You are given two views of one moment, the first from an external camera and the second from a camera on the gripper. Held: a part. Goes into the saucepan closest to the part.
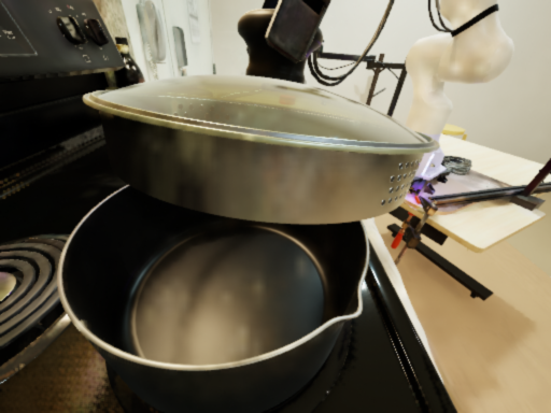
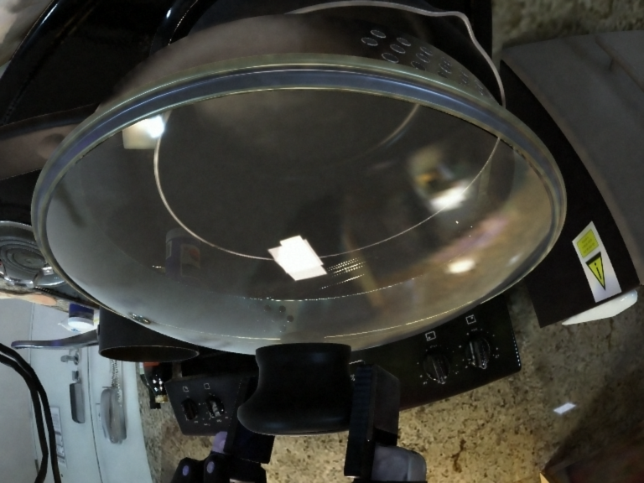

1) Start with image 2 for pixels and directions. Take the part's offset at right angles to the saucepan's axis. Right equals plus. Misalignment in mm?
-29.9 mm
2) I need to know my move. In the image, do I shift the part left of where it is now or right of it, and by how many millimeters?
Right of it, 29.9 mm
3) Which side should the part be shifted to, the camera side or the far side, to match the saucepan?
The far side, 18.6 mm.
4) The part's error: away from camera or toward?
Toward the camera.
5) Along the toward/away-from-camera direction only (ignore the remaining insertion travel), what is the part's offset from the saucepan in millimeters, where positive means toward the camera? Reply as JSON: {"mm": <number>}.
{"mm": 18.6}
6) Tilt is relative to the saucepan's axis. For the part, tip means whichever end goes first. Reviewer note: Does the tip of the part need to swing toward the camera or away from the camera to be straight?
The tip needs to swing 2° toward the camera.
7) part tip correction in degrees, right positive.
-9
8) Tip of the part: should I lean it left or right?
Left.
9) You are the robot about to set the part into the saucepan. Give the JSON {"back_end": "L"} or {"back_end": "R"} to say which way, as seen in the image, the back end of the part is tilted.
{"back_end": "L"}
